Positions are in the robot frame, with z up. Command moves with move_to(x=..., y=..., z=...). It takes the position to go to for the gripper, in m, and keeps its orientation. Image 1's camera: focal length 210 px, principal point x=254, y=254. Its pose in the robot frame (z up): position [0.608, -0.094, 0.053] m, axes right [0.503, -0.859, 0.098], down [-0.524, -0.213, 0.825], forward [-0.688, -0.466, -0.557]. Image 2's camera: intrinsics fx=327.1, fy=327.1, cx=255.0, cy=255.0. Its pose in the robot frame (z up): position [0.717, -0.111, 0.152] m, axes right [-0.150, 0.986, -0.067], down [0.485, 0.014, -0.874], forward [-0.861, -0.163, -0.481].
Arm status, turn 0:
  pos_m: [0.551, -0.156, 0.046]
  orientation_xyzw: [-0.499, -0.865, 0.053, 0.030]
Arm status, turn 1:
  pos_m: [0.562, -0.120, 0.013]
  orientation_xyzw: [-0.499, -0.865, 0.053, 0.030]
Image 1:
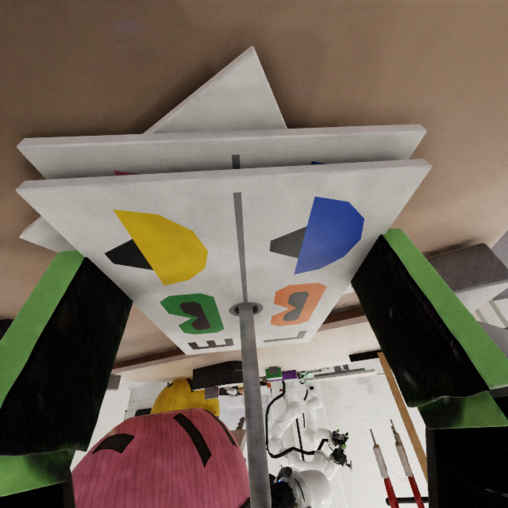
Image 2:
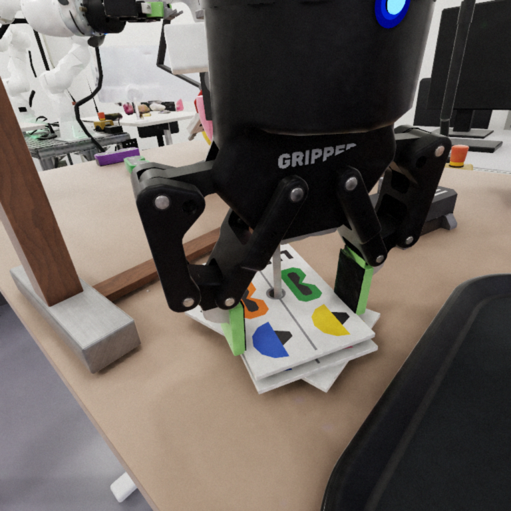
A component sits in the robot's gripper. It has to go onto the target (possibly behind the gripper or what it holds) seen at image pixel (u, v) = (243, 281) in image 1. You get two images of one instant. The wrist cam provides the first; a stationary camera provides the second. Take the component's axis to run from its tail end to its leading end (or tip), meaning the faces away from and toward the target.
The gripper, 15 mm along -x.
move_to(x=0.547, y=-0.120, z=0.013)
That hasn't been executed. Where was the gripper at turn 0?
[0.551, -0.156, 0.046]
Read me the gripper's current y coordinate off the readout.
-0.120 m
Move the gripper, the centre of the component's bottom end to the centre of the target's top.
move_to(x=0.565, y=-0.118, z=0.006)
